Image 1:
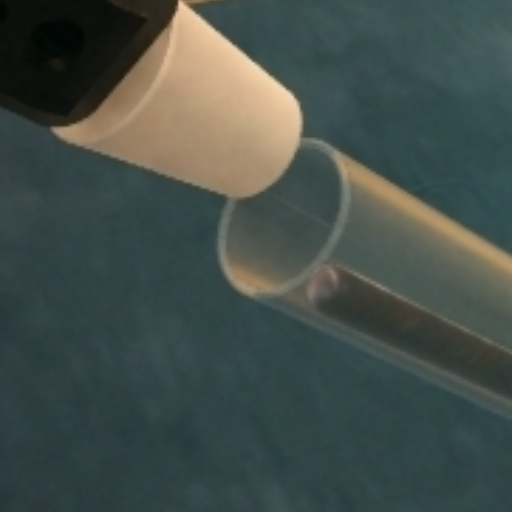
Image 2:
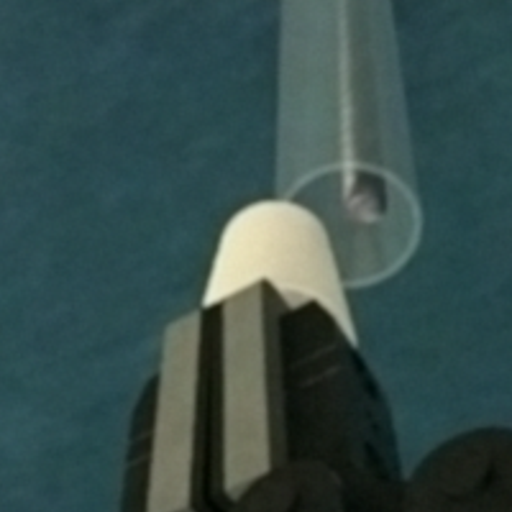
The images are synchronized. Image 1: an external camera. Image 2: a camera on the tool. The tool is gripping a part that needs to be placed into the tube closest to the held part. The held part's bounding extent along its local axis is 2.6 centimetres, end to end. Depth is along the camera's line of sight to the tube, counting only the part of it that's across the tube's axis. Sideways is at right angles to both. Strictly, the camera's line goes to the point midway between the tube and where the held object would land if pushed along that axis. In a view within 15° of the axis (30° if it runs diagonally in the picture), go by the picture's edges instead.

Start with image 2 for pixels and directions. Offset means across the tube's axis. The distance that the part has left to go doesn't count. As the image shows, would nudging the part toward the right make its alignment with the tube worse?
No
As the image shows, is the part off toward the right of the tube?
No
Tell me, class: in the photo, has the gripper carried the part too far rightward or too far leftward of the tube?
It has carried it too far leftward.
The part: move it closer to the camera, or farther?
Closer
